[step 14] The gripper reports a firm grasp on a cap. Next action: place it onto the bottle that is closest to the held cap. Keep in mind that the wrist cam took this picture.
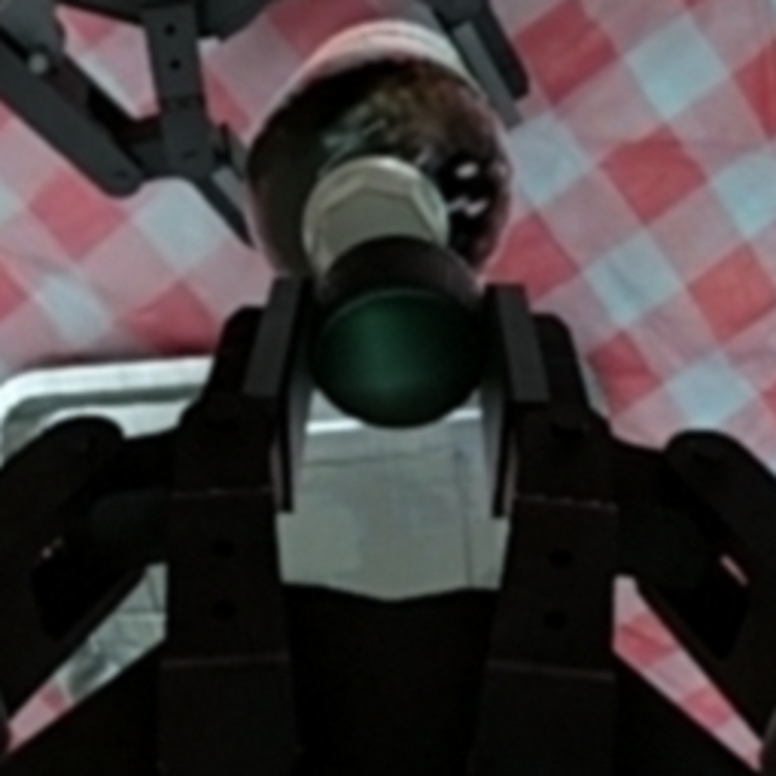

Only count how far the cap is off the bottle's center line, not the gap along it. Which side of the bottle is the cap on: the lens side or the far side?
the far side
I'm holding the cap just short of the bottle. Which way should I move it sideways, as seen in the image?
Left.
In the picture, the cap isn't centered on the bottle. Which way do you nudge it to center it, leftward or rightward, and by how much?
Leftward, 4.8 mm
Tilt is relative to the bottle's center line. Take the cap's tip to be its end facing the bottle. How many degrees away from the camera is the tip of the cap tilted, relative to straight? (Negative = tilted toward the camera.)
-11.0°
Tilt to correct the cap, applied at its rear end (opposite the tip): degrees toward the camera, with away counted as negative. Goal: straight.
11.0°
